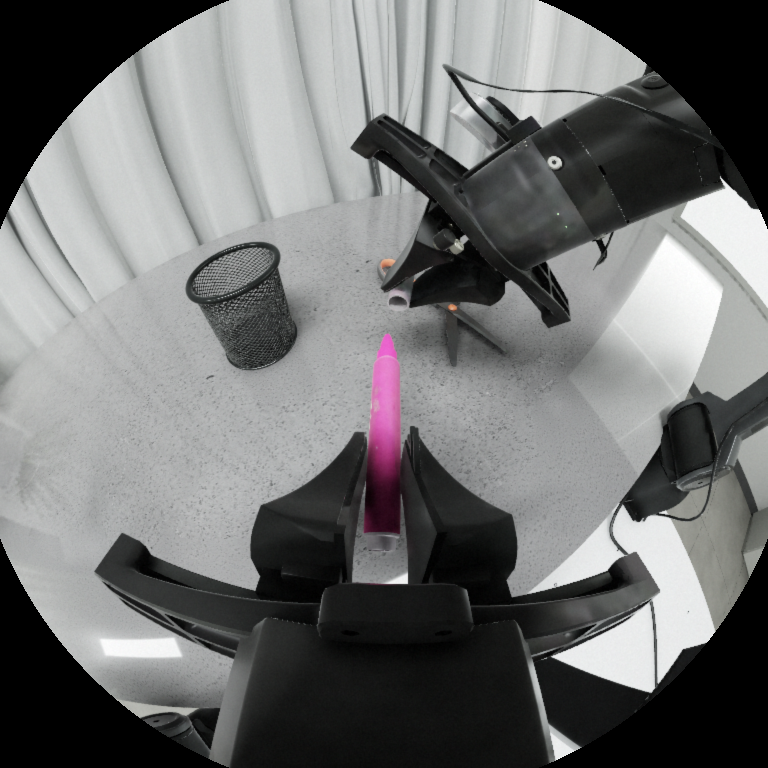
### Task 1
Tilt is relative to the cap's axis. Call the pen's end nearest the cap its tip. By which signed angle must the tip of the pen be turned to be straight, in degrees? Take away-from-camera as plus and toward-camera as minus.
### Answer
-8°
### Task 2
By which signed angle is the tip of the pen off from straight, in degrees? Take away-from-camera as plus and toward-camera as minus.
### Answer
+8°
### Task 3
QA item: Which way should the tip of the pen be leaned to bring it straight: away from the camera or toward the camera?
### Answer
The tip should be leaned 8° toward the camera.
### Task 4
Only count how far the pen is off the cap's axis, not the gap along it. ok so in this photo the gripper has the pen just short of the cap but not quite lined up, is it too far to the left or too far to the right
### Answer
too far to the left
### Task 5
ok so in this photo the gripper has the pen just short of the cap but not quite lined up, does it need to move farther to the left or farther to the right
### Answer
farther to the right
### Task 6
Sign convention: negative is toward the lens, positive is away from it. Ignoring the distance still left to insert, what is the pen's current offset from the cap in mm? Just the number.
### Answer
5
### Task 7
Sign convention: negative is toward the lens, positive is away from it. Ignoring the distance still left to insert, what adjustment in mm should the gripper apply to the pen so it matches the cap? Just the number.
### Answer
-5
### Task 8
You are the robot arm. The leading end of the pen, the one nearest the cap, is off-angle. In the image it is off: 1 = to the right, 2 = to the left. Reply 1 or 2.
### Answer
2
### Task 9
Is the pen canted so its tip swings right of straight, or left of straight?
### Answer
Left
